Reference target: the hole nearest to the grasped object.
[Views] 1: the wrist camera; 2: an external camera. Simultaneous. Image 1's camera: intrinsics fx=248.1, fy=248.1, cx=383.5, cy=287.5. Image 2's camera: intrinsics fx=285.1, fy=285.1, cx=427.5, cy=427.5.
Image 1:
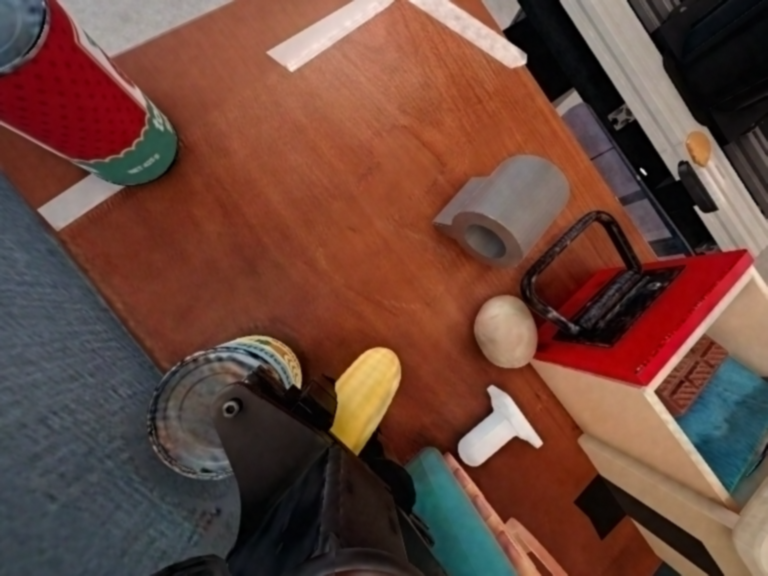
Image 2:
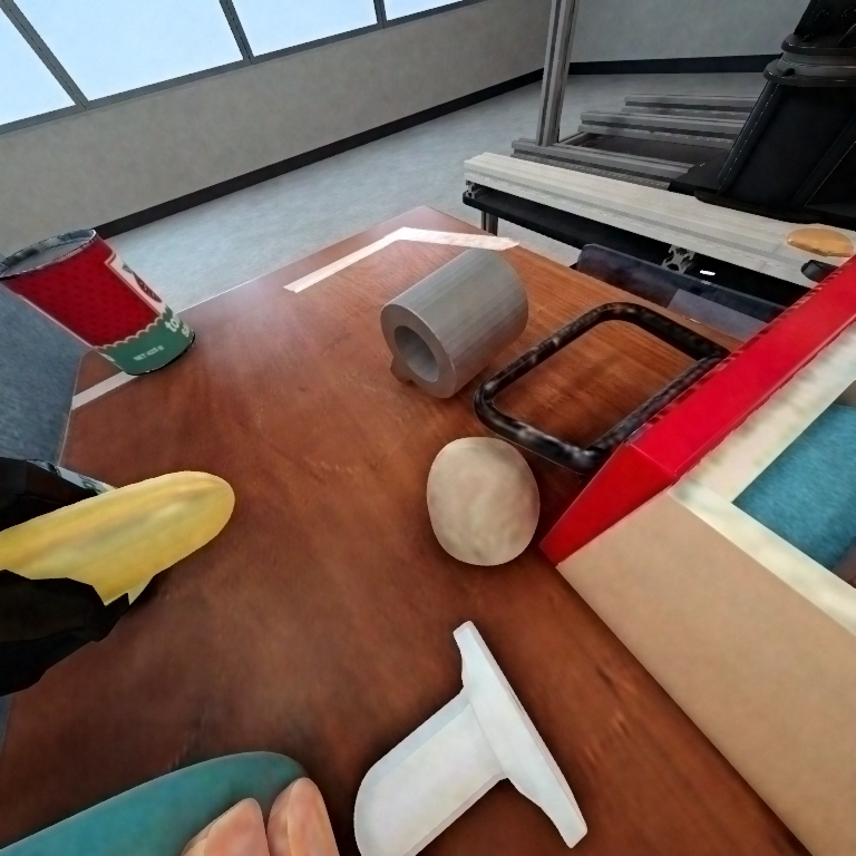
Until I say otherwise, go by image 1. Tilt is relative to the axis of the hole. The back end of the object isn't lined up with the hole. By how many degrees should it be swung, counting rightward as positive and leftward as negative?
-4°
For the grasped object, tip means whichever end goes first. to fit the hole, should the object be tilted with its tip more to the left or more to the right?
right
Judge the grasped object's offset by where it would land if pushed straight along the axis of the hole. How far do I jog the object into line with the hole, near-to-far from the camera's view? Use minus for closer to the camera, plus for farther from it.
+3 mm
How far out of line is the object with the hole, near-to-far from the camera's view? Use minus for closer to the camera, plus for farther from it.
-3 mm
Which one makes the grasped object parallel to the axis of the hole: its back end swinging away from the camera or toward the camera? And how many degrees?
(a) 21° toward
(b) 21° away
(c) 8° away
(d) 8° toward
b
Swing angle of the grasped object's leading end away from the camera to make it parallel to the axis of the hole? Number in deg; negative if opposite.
-21
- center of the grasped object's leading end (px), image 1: [391, 352]
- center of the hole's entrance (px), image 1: [483, 242]
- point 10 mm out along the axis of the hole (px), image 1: [475, 252]
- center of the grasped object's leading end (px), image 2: [232, 489]
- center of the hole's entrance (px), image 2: [416, 355]
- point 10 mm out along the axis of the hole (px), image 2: [401, 366]
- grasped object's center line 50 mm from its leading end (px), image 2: [37, 575]
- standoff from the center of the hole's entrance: 97 mm
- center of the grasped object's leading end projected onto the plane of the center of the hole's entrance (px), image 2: [413, 350]
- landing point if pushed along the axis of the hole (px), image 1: [485, 240]
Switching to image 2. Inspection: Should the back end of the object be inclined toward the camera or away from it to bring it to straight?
The back end should be inclined 15° away from the camera.
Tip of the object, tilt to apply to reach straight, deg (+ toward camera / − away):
15°
